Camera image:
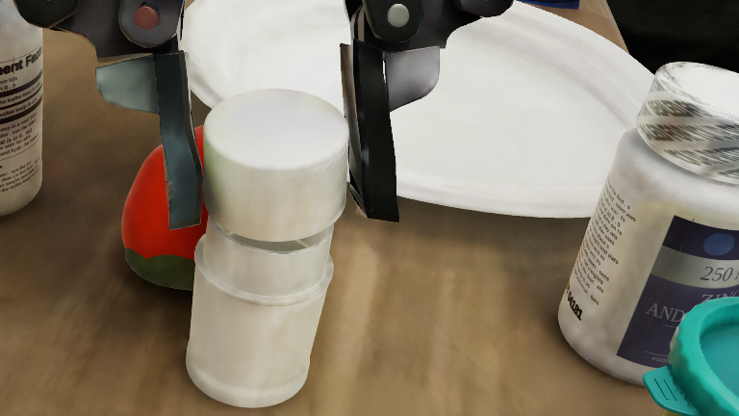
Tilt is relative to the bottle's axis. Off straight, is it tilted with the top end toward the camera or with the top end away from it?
Top toward
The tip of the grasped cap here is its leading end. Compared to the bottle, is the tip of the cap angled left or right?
Right.
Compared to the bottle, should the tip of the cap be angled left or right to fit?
Left.
